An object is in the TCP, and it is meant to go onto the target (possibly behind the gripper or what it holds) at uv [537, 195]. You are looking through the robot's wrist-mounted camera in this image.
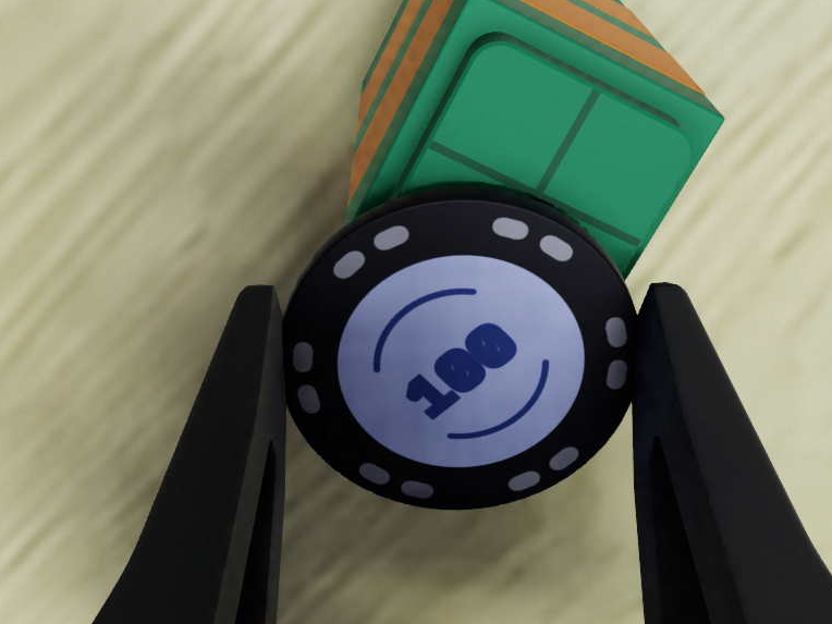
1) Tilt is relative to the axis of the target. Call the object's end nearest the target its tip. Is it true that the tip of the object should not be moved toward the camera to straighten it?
Yes
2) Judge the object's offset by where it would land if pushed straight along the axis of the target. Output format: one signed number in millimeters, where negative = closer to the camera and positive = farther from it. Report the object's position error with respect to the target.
16
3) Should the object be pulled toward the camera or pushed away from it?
pulled
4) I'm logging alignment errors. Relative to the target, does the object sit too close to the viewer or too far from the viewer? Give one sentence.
It sits too far from the viewer.
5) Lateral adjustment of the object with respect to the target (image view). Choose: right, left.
Right
